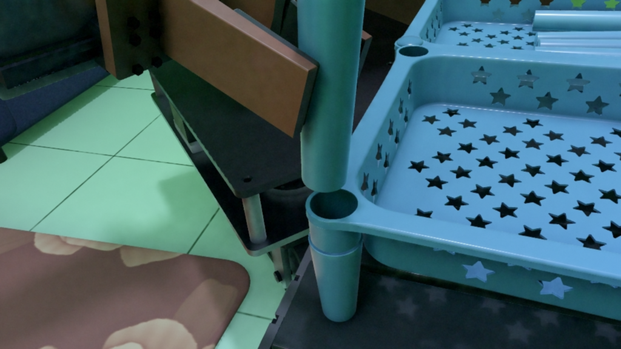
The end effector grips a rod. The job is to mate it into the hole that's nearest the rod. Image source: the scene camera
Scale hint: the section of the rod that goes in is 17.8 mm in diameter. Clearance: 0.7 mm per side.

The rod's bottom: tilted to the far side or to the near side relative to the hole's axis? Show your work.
If it were straight, the rod would be seen about 53° from end-on
It's seen about 50° from end-on
Its upper end leans 53 - 50 = 3° to the near side, so its bottom points to the far side
Final answer: far side
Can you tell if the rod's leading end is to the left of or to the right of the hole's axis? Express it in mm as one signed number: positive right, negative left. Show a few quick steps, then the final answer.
Bottom at (324,179), hole at (333,202)
Gap along the axis ≈ 12.8 mm
Pushed straight in, it lands at (326,204)
Its miss has a component of 7.8 px left
Scale that way ≈ 2.47 px/mm
Offset = 7.8 / 2.47 = 3.2 mm
Final answer: -3.2
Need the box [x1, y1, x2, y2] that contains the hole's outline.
[309, 188, 357, 218]
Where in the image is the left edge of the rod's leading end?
(301,179)
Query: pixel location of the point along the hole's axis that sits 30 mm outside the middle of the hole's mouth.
(330,140)
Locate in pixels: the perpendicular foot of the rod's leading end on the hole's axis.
(332,177)
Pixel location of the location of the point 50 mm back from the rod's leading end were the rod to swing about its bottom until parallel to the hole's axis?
(315,56)
